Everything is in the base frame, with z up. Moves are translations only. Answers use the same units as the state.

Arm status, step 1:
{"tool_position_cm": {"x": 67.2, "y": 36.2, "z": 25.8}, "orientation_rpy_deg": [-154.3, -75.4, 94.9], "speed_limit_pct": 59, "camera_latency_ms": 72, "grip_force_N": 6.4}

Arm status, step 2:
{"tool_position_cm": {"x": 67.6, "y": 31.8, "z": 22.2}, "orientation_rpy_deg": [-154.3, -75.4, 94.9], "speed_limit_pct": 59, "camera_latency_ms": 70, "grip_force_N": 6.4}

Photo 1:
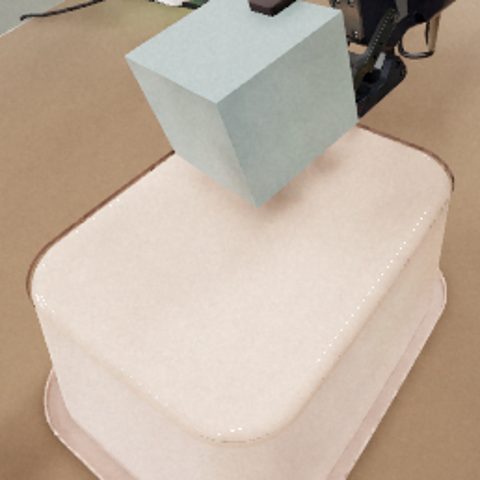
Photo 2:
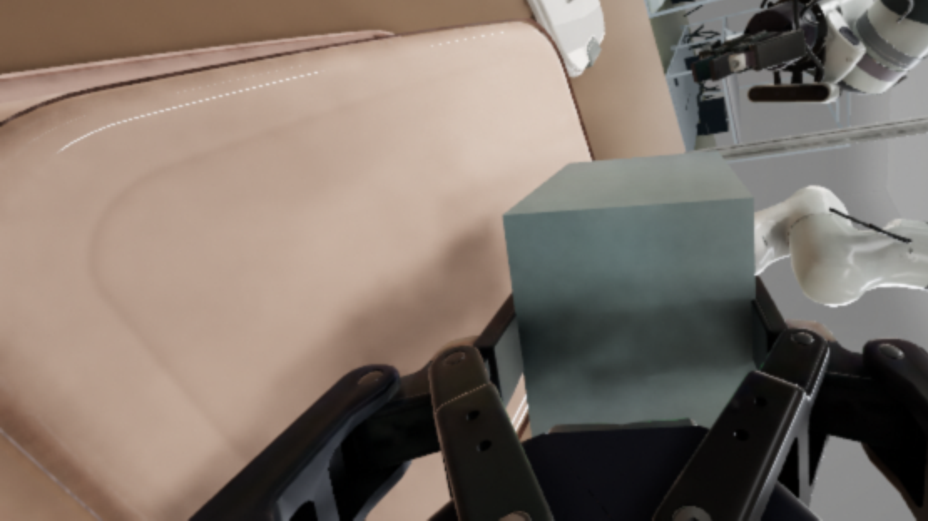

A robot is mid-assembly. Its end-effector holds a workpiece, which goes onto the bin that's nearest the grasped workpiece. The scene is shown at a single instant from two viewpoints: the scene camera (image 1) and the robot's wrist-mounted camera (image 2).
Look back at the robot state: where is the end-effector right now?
{"x": 67.6, "y": 31.8, "z": 22.2}

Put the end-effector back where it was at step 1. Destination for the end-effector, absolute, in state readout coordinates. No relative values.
{"x": 67.2, "y": 36.2, "z": 25.8}

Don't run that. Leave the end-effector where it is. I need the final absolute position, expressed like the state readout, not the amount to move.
{"x": 67.6, "y": 31.8, "z": 22.2}

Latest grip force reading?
6.4 N
